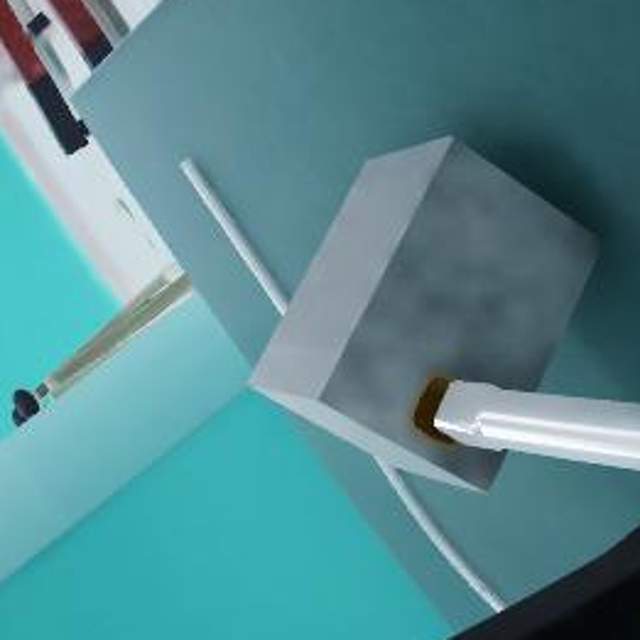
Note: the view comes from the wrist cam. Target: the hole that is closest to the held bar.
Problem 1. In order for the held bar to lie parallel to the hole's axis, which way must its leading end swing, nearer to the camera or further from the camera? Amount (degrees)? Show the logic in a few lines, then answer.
If it were straight, the held bar would be seen about 28° from end-on
It's seen about 38° from end-on
Its tail end leans 38 - 28 = 10° further from the camera, so its leading end points nearer to the camera
Answer: Further, 10 degrees
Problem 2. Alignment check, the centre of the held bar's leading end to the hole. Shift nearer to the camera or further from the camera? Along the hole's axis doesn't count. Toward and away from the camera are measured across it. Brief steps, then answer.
Leading end at [456, 412], hole at [444, 410]
Gap along the axis ≈ 3.2 mm
Pushed straight in, it lands at [448, 410]
Its miss has a component of 3.8 px further from the camera
Scale that way ≈ 4.88 px/mm
Offset = 3.8 / 4.88 = 0.8 mm
Answer: Nearer
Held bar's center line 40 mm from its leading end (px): [617, 433]
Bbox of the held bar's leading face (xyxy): [427, 377, 484, 446]
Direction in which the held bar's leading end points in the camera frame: [-0.59, 0.10, 0.80]
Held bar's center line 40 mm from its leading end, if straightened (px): [580, 431]
